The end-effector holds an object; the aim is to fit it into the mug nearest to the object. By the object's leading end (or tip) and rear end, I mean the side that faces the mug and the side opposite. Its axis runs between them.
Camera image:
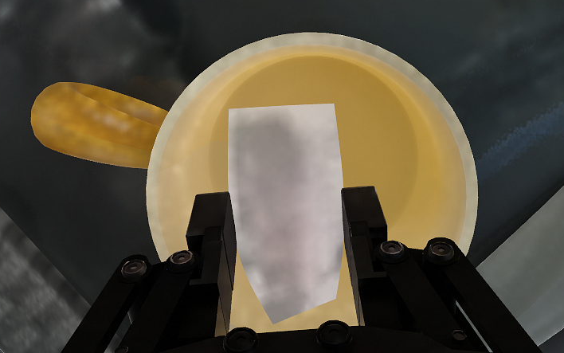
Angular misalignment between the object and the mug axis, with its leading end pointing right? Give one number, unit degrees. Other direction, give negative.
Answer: -2
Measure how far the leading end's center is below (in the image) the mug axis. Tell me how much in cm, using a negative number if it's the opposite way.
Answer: +0.5
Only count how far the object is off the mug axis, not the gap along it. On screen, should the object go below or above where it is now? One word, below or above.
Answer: above
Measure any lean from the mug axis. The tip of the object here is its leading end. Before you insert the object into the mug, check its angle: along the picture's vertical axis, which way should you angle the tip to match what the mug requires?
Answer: Up
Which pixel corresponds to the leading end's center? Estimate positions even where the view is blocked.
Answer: (287, 227)
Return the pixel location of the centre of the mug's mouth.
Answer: (308, 202)
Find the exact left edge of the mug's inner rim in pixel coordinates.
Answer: (154, 200)
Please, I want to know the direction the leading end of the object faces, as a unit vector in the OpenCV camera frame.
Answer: [0.02, 0.10, 0.99]
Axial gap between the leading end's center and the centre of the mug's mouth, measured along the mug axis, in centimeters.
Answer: Hard to tell from nearly end-on: about 0.4 to 2.2 cm. A look from the side would help.
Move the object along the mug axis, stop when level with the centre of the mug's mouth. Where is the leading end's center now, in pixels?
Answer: (289, 217)
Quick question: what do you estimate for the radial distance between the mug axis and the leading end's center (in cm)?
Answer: 0.7 cm
